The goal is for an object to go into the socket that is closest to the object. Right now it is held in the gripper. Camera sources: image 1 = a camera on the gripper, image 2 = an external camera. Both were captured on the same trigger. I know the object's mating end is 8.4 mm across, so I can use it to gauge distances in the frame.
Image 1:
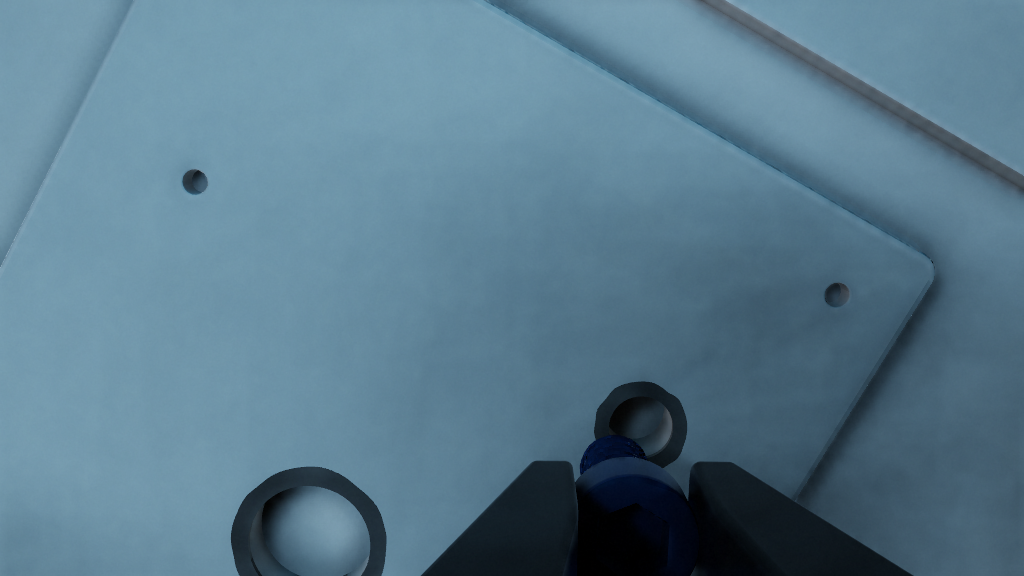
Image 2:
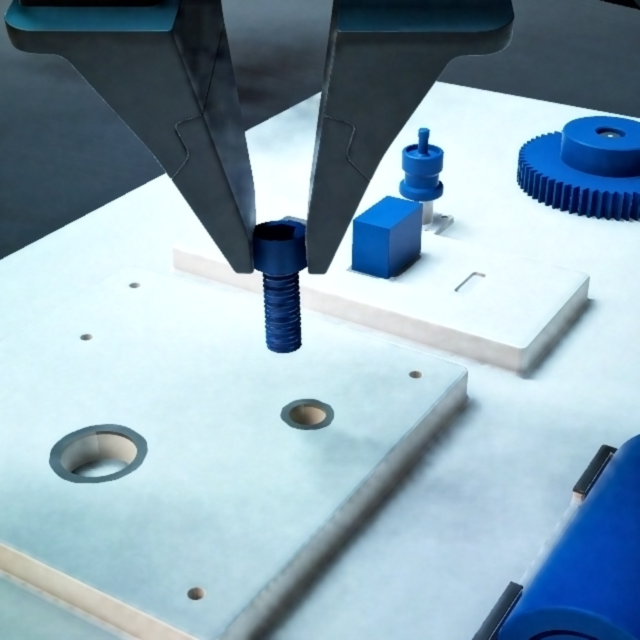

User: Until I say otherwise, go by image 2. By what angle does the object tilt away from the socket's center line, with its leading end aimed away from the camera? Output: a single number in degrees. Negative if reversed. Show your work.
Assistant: If it were straight, the object would be seen about 59° from end-on
It's seen about 63° from end-on
Its rear end leans 63 - 59 = 4° farther from the camera, so its leading end points closer to the camera
Answer: -4
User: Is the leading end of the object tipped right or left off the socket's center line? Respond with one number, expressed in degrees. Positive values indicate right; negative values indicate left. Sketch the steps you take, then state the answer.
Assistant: Leading end at (283, 345)
20 mm back along its center line: (280, 264)
If it were straight, that would be at (282, 267)
The difference has a component of 1.3 px left
At about 4.55 px/mm, that's 1.3 / 4.55 = 0.3 mm
Its rear end leans asin(0.3 / 20) = 1° that way, so its leading end points right
Answer: 1
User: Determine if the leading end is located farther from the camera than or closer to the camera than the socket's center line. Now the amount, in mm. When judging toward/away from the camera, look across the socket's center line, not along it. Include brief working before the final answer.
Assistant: Image 2: leading end at (283, 345), socket at (307, 414)
Image 1: leading end at (614, 467), socket at (640, 427)
Let g be the gap along the axis, d the offset away from image 2's camera, and s the offset to the right in image 2
s ≈ -5.3 mm
In image 2 it looks 15.7 mm out along the axis: 0.82 g + 0.57 d + 0.01 s = 15.7
In image 1 it looks 3.3 mm out along the axis: 0.29 g - 0.91 d + 0.3 s = 3.3
Solving: g = 18.8 mm, d = 0.6 mm
Answer: farther, 0.6 mm
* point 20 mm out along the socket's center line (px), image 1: (659, 473)
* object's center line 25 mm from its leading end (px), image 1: (630, 527)
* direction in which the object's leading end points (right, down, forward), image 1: [0.03, -0.07, 1.00]
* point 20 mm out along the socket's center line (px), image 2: (306, 341)
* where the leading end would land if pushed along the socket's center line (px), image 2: (285, 413)
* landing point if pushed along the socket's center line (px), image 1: (602, 425)
